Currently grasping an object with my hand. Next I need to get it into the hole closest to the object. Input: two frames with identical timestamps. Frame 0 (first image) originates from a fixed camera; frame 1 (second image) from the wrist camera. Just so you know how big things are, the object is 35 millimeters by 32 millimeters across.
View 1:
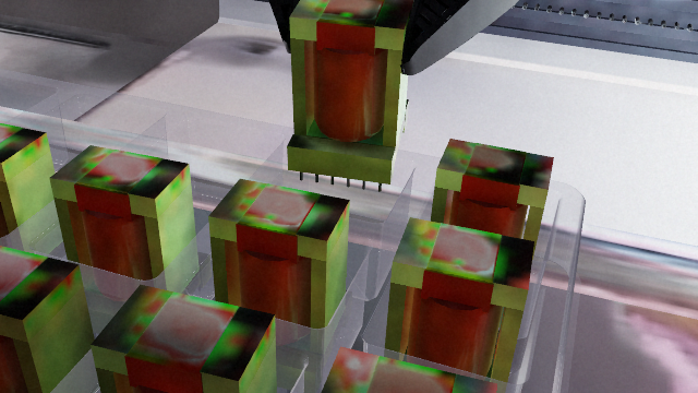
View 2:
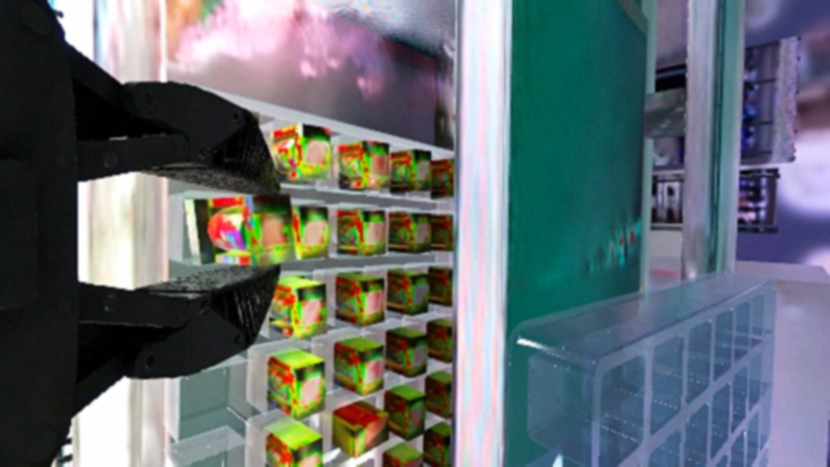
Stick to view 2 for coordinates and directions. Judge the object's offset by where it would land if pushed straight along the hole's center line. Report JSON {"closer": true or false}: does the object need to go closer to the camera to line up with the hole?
{"closer": false}

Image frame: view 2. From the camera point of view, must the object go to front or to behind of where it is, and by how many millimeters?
To behind, 5 mm

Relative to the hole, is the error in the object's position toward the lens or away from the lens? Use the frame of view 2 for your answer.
Toward the lens

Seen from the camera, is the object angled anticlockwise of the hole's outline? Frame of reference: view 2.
Yes

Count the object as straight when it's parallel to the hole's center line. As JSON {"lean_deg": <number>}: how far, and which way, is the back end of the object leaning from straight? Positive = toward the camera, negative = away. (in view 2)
{"lean_deg": -6}

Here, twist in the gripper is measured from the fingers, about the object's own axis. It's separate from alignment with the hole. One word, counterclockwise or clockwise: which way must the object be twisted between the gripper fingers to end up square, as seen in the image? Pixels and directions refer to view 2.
clockwise

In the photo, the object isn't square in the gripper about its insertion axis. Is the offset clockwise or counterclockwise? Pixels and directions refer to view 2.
Counterclockwise
